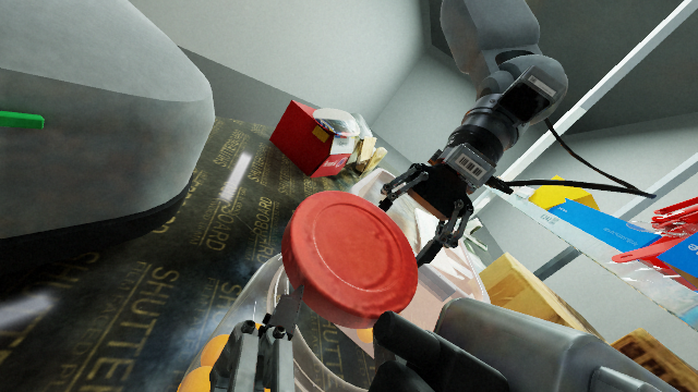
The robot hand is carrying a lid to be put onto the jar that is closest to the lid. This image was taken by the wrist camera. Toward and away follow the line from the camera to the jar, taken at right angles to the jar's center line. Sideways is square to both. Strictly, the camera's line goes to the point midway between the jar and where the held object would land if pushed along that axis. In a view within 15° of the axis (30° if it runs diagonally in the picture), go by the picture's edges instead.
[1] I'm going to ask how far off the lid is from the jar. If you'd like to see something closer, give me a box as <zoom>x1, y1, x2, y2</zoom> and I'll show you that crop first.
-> <zoom>190, 92, 490, 392</zoom>
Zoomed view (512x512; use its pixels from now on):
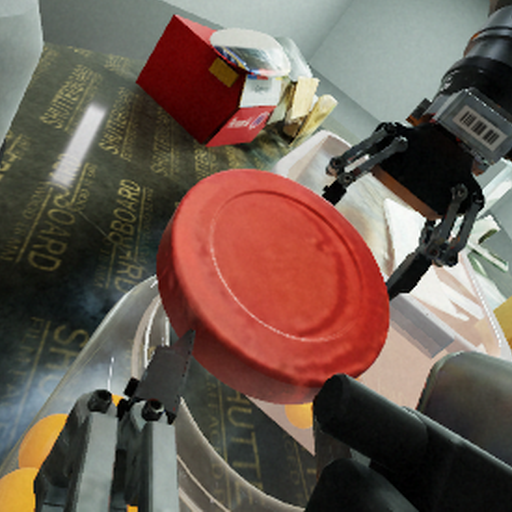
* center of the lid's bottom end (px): (271,278)
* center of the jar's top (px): (279,360)
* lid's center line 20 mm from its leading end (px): (289,258)
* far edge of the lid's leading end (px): (323,231)
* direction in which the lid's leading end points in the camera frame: [-0.46, 0.67, 0.58]
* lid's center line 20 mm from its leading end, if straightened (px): (293,253)
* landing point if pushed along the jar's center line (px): (246,306)
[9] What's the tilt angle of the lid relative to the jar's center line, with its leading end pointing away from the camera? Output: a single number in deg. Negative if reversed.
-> 16
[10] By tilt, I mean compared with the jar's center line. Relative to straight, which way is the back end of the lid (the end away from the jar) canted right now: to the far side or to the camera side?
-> Camera side
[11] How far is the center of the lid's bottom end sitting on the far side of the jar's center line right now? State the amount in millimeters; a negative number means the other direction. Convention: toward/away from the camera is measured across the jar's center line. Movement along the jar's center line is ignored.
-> 11.0
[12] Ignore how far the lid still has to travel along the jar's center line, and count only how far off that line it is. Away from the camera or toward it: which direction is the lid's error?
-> Away from the camera.
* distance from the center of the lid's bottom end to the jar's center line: 34.8 mm
